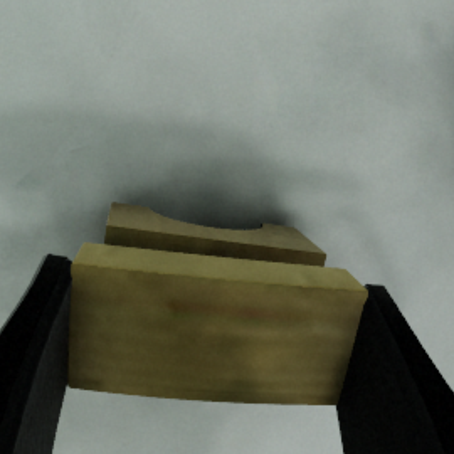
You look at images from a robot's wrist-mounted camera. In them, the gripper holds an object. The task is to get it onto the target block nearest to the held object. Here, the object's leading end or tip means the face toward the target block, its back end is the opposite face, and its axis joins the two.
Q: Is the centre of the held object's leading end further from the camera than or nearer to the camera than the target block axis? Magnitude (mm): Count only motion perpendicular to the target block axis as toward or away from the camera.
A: 3 mm nearer
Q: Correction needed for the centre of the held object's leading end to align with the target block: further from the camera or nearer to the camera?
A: Further
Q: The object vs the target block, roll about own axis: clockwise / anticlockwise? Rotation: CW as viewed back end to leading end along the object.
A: Anticlockwise
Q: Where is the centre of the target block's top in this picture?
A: (212, 292)
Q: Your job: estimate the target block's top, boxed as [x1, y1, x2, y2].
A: [93, 224, 329, 348]
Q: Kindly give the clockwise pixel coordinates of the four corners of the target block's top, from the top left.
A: (105, 224), (329, 253), (303, 348), (93, 330)
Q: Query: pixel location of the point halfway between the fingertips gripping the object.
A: (216, 298)
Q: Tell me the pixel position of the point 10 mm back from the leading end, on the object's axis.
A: (215, 335)
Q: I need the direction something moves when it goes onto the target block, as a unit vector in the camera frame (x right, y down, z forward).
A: [-0.14, -0.25, 0.96]
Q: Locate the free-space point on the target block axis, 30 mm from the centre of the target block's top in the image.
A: (235, 348)
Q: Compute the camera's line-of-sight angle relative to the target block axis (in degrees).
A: 24.9
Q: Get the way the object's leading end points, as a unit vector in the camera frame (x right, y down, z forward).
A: [-0.08, -0.24, 0.97]
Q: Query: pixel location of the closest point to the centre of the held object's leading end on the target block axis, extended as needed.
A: (224, 321)
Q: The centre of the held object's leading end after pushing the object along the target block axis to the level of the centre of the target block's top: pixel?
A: (200, 287)
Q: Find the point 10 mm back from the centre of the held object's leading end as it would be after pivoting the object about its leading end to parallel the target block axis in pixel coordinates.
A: (218, 335)
